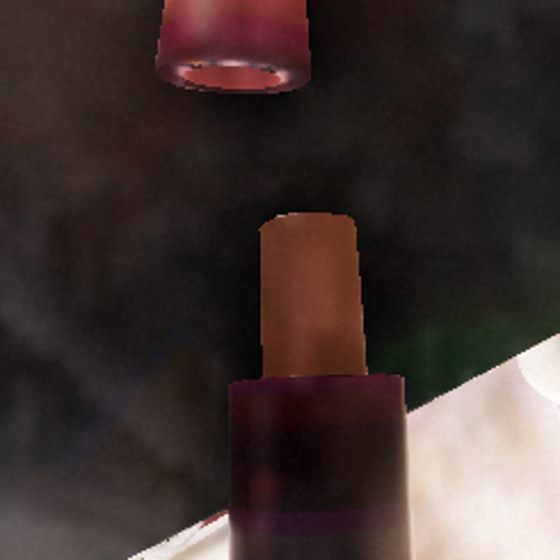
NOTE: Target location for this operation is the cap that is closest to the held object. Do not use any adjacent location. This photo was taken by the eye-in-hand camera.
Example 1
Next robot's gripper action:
Tilt the held object's rear end 5.7° to the left and 8.6° further from the camera, pivoting on its leading end. Shift the held object 10 mm to the left and 1 mm further from the camera. Then guide it straight in.
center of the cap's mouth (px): [232, 77]
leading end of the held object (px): [306, 222]
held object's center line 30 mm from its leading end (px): [319, 468]
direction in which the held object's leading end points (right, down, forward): [-0.05, -1.00, -0.07]
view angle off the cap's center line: 75.7°
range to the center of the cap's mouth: 10.7 cm
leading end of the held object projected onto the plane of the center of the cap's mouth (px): [313, 79]
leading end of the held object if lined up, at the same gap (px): [226, 218]
